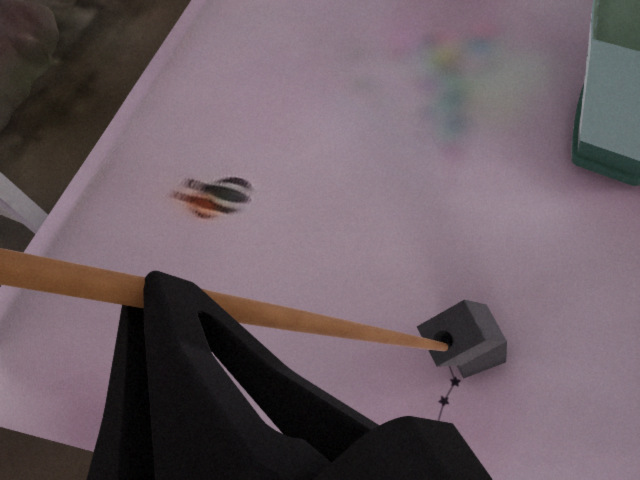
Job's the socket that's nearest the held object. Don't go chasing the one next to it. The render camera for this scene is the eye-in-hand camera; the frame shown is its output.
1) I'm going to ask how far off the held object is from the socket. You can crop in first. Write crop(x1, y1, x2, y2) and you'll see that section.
crop(410, 300, 510, 400)
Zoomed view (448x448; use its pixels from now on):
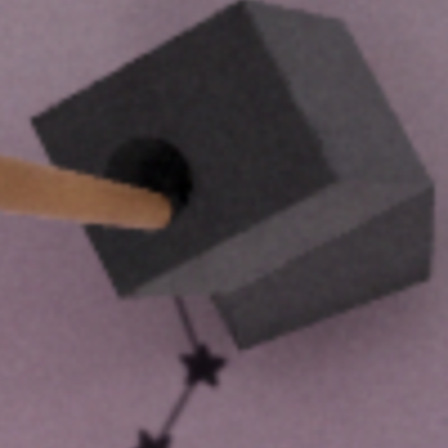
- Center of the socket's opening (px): (147, 182)
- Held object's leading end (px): (157, 211)
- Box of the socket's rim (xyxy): [104, 136, 191, 228]
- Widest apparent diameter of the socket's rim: 94 px
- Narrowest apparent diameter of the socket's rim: 87 px
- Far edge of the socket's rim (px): (103, 180)
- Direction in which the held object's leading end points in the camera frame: [0.51, 0.20, 0.84]
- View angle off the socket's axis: 19°
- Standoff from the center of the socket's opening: 13.0 mm
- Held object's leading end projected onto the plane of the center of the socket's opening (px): (195, 212)

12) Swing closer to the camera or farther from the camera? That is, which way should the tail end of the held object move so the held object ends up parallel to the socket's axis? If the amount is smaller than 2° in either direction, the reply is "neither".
neither

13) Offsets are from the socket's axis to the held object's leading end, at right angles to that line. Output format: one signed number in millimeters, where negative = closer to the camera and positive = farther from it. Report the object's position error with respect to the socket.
-5.6

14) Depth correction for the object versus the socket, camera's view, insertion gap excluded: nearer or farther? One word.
farther

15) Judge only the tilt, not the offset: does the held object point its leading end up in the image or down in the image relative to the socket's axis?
Down

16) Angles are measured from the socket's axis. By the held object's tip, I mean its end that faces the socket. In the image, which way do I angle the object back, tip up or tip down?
Tip up
